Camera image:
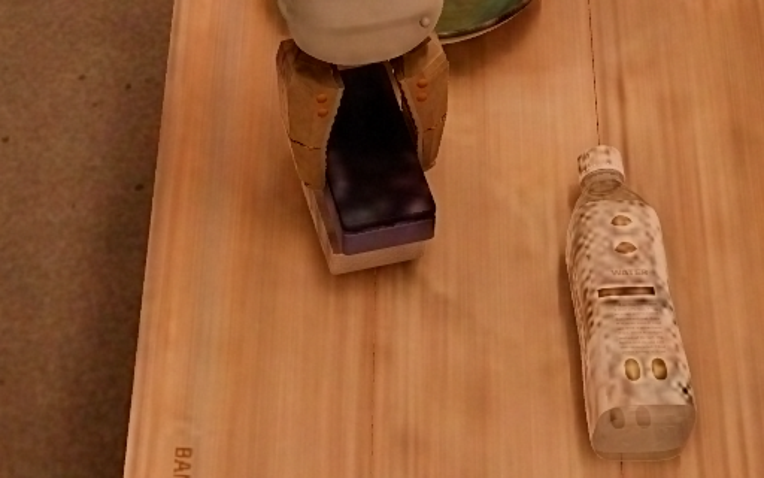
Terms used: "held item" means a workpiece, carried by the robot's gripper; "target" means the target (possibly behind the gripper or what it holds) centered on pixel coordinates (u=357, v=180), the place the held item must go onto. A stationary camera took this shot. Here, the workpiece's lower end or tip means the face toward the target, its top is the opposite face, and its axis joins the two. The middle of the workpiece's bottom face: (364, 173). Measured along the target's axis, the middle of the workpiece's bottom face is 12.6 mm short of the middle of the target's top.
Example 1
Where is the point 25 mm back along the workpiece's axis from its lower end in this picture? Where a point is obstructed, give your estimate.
(364, 147)
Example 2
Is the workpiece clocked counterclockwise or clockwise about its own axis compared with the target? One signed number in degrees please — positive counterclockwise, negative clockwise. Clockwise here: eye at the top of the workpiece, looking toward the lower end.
-2
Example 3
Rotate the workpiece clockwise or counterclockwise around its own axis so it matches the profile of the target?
counterclockwise
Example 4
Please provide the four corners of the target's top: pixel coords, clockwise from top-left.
(289, 125), (380, 108), (428, 236), (333, 256)
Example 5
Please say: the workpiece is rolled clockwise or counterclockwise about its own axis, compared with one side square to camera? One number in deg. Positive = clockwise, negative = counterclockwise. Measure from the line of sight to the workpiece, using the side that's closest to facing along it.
-15
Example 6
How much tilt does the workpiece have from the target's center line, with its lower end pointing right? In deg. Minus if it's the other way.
3
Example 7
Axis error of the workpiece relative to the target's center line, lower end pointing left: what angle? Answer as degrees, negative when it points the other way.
-3
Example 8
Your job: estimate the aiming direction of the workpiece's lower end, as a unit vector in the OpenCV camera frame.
[-0.02, 0.62, 0.78]
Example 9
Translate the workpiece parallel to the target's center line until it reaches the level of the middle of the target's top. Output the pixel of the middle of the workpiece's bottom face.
(363, 184)
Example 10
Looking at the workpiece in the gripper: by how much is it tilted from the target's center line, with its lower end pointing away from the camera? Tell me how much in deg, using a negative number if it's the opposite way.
-3
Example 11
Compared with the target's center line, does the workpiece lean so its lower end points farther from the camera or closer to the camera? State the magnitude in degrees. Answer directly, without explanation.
closer, 3°
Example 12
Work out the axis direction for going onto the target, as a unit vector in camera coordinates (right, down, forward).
[-0.07, 0.57, 0.82]
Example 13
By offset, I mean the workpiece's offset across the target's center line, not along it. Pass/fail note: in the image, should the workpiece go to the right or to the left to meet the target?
To the left
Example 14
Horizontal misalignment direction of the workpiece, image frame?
right
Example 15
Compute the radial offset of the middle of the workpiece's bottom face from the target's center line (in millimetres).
4.8 mm
